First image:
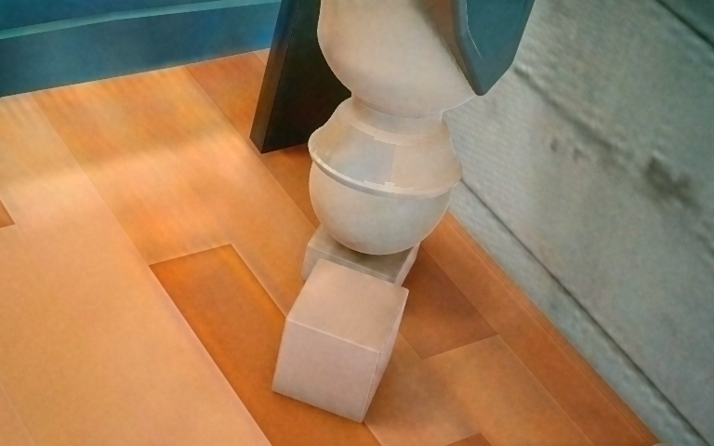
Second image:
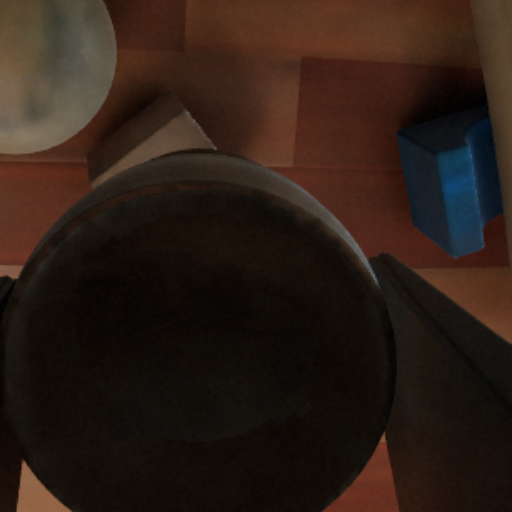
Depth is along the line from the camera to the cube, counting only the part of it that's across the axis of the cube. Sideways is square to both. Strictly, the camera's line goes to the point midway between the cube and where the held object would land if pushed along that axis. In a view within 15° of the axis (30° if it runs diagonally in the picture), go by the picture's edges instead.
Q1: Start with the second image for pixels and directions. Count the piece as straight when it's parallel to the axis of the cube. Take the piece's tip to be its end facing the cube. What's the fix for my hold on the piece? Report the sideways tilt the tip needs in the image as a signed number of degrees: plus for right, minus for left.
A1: -6°
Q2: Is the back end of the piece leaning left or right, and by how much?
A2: Left, 6°
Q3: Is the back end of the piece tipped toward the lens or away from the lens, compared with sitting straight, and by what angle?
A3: Toward the lens, 9°
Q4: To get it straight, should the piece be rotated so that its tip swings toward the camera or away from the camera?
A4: Toward the camera
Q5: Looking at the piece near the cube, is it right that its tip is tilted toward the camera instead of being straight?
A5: No
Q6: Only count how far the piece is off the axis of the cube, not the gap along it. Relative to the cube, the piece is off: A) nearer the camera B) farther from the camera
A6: A
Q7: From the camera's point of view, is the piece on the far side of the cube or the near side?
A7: The near side
